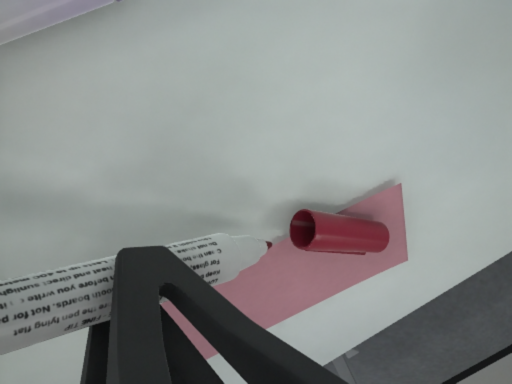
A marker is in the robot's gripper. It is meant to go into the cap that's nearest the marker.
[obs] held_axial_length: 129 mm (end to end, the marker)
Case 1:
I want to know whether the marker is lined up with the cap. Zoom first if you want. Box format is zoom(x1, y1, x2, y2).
zoom(190, 180, 340, 330)
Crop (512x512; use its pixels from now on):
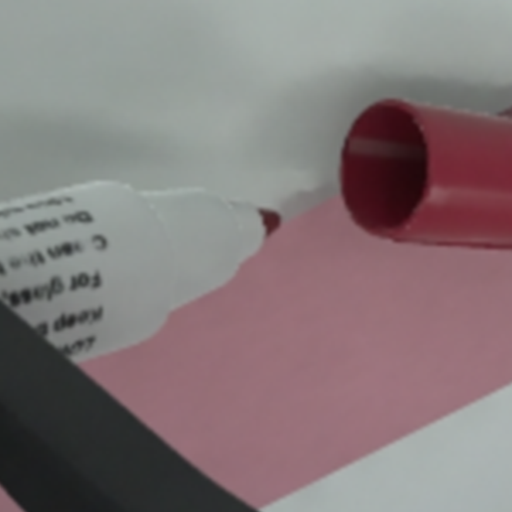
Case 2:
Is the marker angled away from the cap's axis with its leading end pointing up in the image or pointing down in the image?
up
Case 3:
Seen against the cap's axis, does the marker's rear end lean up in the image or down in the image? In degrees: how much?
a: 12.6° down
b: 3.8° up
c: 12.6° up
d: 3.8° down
a
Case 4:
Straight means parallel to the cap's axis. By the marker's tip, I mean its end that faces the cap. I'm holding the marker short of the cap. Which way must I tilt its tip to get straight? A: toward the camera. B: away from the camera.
A
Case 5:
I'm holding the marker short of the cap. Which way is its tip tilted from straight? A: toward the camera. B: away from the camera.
B
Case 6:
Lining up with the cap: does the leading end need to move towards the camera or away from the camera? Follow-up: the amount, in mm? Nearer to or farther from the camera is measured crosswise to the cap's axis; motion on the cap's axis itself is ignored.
towards, 4.9 mm
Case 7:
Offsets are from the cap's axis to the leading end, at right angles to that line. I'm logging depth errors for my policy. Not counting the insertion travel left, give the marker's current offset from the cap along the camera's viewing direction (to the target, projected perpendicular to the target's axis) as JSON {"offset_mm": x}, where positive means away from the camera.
{"offset_mm": 4.9}
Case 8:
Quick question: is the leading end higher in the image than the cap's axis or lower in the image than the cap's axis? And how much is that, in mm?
lower, 6.5 mm
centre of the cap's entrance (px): (383, 167)
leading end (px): (280, 217)
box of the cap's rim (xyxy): [343, 106, 426, 229]
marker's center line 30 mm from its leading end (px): (81, 271)
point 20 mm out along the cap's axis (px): (242, 152)
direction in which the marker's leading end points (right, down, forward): [0.67, -0.10, 0.74]
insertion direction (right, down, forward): [0.80, 0.12, 0.59]
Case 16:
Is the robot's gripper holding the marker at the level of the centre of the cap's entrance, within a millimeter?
no
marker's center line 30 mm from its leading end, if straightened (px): (46, 199)
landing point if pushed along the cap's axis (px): (349, 223)
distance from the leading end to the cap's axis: 8.2 mm
